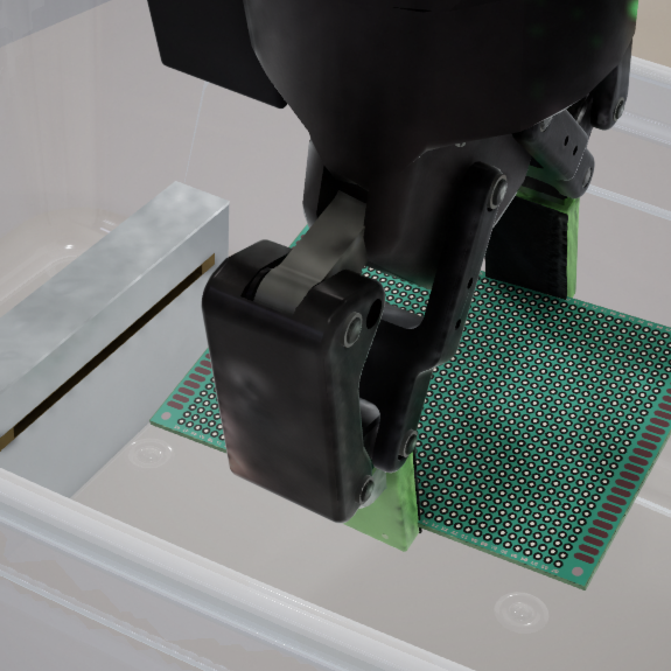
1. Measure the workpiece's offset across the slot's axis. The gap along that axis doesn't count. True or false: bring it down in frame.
True
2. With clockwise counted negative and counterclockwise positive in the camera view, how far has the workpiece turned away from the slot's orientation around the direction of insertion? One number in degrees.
+13°
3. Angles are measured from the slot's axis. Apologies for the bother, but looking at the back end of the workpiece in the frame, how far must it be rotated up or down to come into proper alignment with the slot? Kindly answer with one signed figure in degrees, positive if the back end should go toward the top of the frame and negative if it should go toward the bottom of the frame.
-3°
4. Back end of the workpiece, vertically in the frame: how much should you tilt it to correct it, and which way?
3°, down
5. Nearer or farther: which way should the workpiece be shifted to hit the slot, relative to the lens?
Nearer
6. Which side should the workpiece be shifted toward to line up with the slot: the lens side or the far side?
the lens side
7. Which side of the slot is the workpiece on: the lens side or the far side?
the far side
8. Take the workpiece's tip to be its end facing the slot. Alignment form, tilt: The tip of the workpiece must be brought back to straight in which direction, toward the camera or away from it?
The tip must be brought back 5° toward the camera.
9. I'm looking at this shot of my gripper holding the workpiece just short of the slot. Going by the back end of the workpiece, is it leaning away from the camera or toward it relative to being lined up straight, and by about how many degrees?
Toward the camera, 5°
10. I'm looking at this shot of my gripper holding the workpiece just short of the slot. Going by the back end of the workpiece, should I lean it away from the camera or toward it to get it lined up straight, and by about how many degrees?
Away from the camera, 5°
